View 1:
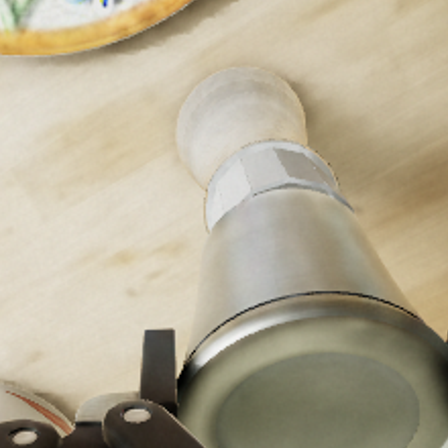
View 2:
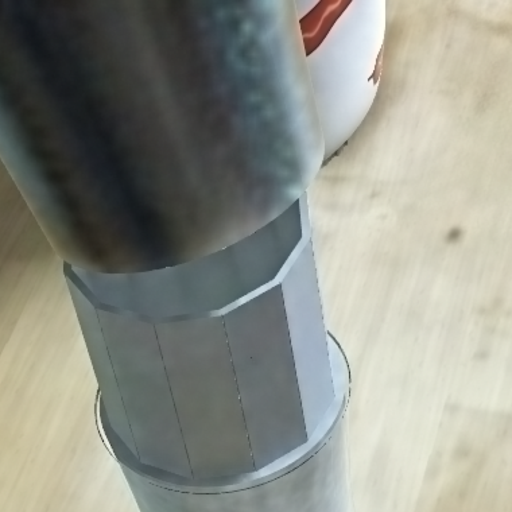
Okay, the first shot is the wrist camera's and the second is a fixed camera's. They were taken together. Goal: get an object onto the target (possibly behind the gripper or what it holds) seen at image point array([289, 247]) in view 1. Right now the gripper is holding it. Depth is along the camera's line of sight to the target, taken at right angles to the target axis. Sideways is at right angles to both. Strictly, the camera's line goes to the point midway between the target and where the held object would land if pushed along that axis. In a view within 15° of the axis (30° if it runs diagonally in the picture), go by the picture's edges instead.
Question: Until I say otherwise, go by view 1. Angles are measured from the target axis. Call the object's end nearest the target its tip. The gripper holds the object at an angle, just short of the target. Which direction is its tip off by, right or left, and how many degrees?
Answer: Right, 6 degrees
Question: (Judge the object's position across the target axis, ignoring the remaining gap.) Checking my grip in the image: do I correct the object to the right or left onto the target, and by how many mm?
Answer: Right, 3.1 mm
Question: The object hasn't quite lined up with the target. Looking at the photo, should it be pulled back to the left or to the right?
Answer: It should be pulled back to the right.
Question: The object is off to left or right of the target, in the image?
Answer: Left
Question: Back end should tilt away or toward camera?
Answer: toward
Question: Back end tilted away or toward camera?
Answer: away
